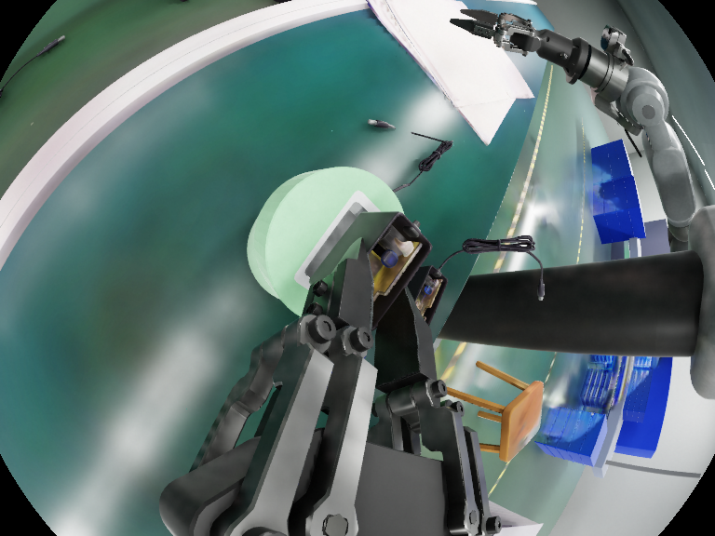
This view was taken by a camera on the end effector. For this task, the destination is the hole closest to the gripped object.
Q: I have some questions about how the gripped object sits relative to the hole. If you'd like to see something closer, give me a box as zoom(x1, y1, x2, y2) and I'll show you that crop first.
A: zoom(230, 130, 430, 330)
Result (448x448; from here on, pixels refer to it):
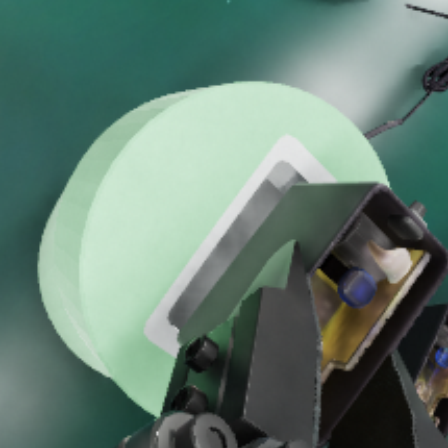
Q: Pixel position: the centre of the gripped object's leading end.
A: [271, 289]
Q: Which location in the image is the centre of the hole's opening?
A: [260, 266]
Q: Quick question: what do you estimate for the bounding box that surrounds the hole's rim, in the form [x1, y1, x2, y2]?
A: [163, 155, 346, 373]
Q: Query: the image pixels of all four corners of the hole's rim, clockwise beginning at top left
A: [281, 155], [346, 220], [241, 373], [163, 319]
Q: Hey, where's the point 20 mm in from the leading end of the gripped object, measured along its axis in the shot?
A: [306, 302]
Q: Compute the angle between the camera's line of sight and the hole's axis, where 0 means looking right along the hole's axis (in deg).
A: 31
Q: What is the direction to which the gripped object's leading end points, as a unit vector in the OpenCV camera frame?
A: [-0.40, -0.17, 0.90]
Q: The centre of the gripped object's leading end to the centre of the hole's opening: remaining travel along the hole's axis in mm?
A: 9 mm
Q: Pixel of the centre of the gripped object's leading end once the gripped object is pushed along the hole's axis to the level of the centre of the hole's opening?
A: [254, 281]
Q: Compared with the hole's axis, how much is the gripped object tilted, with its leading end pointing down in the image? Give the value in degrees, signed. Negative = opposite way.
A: 1
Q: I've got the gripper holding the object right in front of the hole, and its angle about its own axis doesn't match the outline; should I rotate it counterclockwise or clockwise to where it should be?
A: Rotate it 2° counterclockwise.
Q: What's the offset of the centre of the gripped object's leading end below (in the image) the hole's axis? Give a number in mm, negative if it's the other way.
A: 4
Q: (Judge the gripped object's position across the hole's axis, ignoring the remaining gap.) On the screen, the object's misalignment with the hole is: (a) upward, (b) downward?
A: (b) downward
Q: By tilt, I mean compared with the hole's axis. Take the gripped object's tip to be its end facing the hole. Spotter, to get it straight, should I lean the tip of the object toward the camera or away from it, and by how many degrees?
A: Toward the camera, 9°
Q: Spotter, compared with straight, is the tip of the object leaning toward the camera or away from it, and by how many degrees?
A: Away from the camera, 9°
